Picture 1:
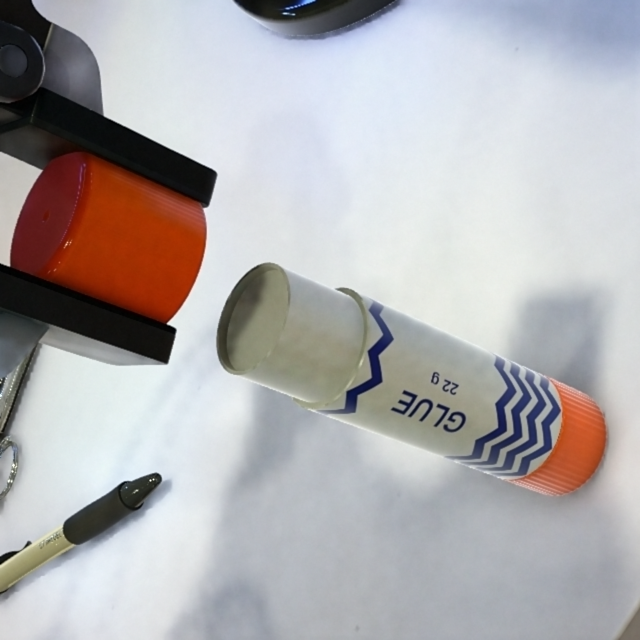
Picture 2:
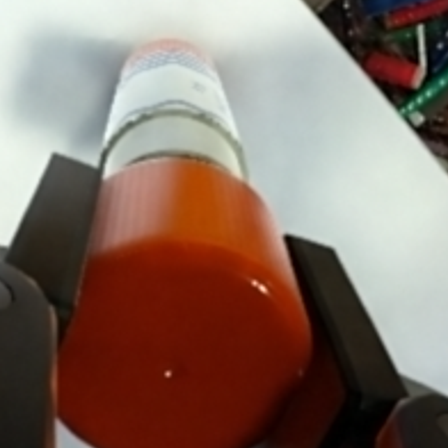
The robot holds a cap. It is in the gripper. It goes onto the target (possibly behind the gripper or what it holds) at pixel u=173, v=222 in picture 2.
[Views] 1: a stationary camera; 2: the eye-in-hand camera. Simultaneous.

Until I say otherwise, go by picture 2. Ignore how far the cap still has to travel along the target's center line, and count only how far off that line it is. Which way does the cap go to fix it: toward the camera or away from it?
Away from the camera, 4.4 mm.
